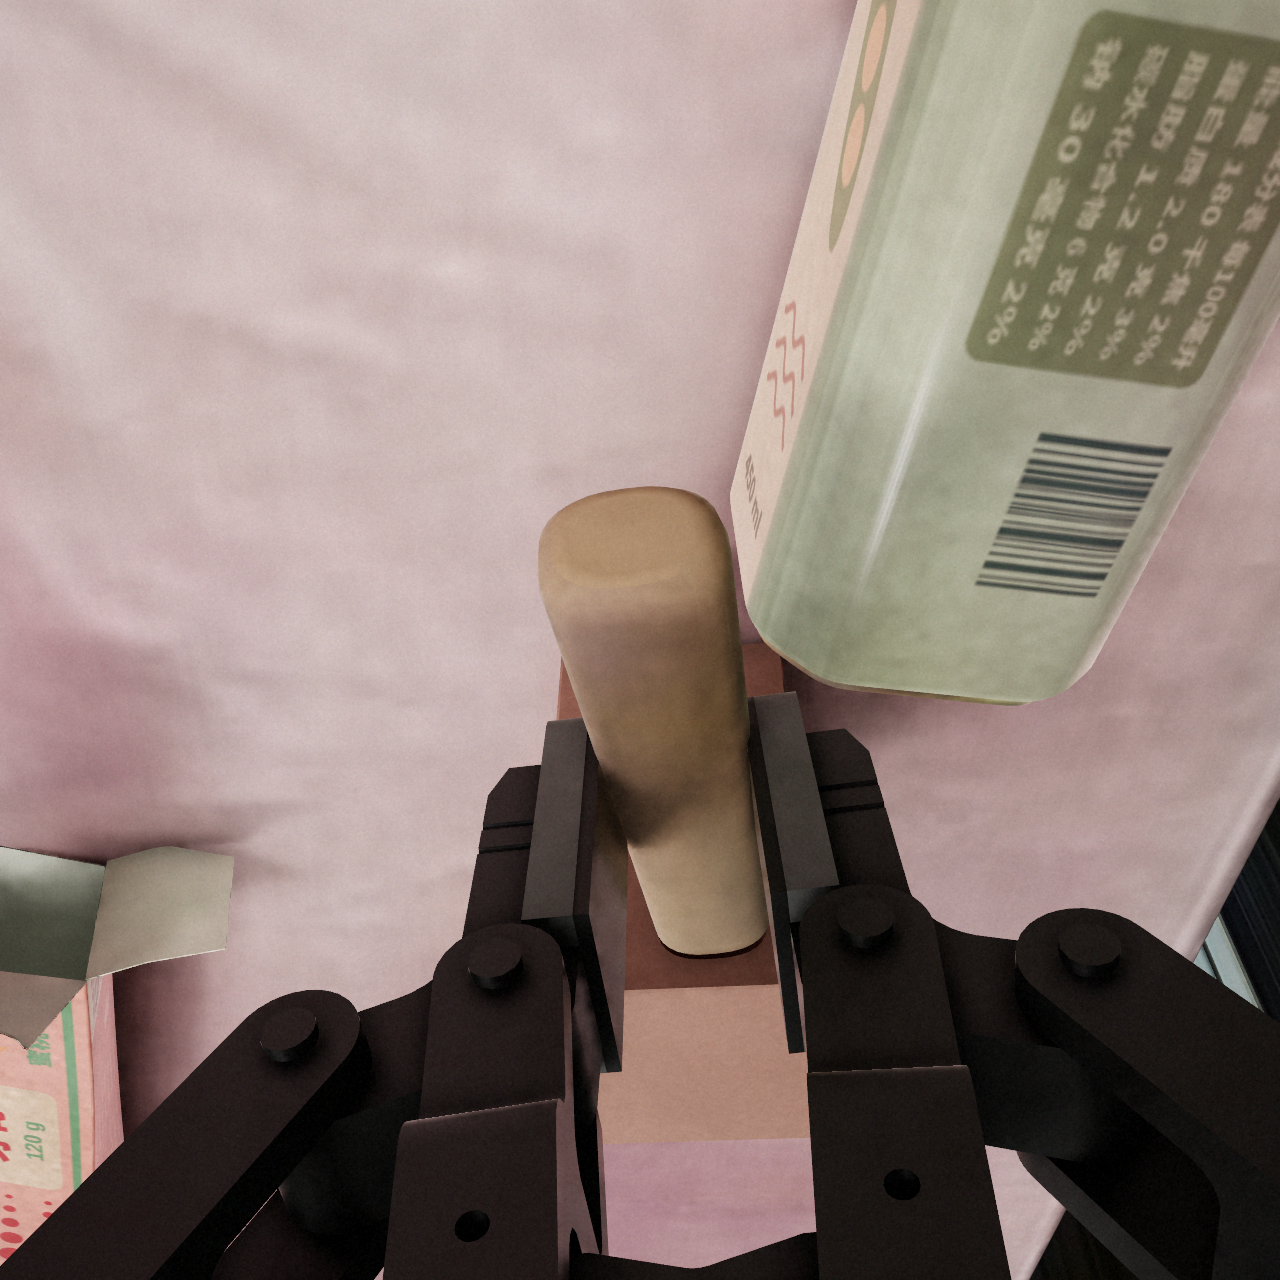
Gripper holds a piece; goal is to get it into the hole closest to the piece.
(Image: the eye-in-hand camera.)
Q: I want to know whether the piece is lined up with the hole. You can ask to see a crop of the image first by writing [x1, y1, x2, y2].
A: [230, 510, 930, 1210]
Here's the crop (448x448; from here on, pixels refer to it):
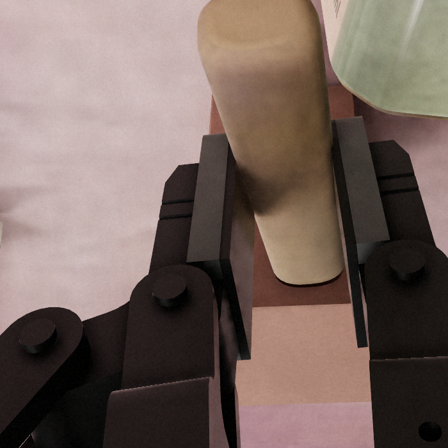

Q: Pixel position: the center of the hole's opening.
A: (308, 264)

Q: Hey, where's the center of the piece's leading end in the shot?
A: (308, 258)

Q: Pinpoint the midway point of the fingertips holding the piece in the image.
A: (289, 187)

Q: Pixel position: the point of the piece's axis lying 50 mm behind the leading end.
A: (289, 172)

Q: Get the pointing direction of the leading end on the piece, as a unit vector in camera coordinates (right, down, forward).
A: [0.12, 0.51, 0.85]

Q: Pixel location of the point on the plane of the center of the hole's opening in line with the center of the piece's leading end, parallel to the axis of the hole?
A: (311, 298)

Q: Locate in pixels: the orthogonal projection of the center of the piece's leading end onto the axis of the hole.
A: (305, 223)

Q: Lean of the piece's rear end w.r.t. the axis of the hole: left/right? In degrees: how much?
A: left, 3 degrees

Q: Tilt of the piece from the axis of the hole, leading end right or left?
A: right

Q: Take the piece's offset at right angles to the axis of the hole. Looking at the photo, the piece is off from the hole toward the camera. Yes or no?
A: Yes

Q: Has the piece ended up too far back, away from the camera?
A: No

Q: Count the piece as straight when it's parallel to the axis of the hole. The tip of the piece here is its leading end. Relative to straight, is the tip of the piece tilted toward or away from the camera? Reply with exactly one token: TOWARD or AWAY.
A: AWAY

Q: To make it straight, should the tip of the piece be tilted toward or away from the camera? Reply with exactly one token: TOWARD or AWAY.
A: TOWARD
